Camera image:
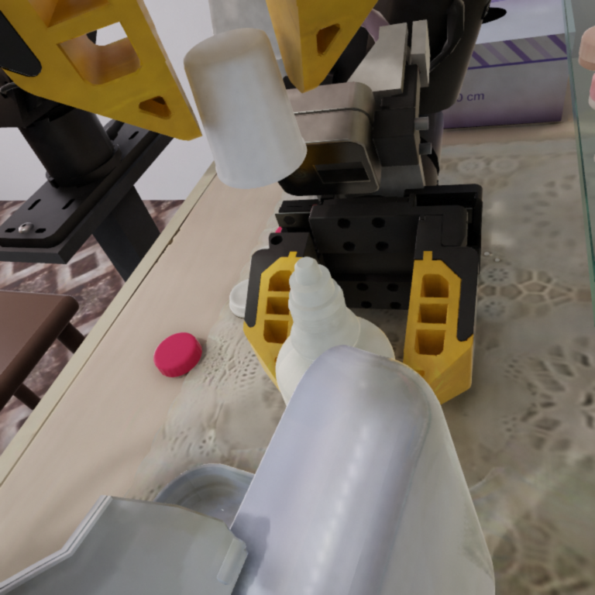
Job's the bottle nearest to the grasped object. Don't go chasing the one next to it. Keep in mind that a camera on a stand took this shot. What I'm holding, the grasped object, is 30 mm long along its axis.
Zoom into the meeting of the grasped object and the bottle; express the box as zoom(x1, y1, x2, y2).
zoom(130, 20, 410, 300)
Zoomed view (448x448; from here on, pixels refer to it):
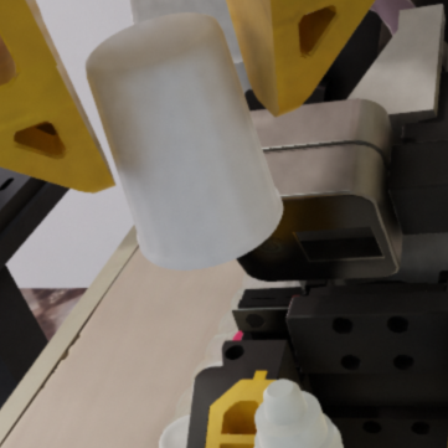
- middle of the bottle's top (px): [279, 388]
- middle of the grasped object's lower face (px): [211, 226]
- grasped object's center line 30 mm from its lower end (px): [150, 41]
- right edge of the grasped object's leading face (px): [282, 203]
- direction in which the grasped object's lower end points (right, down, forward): [0.23, 0.67, 0.70]
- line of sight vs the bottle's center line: 50 degrees
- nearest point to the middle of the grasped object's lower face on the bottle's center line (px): [236, 246]
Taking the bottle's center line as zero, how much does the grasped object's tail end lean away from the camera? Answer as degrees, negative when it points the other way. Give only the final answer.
-1
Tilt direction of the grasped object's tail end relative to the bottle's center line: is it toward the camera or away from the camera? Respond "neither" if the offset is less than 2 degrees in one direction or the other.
neither
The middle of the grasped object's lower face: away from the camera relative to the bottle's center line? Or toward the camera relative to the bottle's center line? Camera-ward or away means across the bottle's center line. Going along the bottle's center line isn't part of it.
away
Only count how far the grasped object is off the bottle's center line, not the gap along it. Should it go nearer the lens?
Yes
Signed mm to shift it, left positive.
-2.9 mm
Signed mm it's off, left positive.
2.9 mm
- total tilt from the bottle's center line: 1 degree
